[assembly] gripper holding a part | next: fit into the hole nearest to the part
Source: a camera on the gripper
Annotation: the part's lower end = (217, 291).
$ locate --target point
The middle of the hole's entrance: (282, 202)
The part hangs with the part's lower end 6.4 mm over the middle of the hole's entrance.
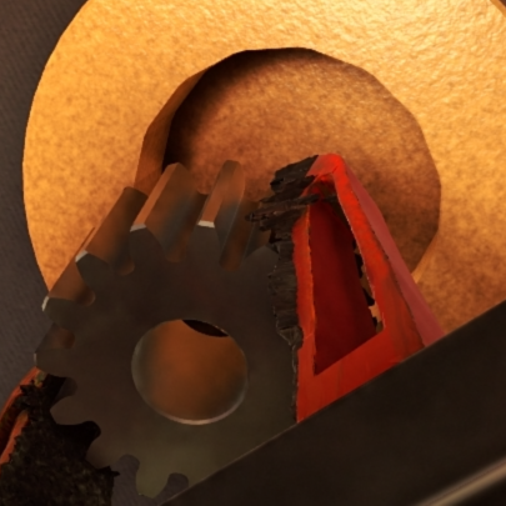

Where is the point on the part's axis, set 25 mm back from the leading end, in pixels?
(190, 371)

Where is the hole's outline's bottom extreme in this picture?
(278, 349)

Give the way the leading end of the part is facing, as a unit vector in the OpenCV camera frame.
[0.17, -0.35, 0.92]

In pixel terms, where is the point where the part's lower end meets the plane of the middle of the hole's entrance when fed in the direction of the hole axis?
(227, 278)

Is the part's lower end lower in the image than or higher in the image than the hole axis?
lower

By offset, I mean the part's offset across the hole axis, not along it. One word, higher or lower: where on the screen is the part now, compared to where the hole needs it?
lower

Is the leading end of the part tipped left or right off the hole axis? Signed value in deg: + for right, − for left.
-6

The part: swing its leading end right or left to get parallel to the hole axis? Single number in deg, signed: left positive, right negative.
-6

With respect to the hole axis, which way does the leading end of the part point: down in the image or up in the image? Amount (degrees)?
up, 6°

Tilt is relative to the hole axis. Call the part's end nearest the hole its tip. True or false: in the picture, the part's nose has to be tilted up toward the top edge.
False

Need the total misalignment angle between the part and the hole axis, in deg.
8°
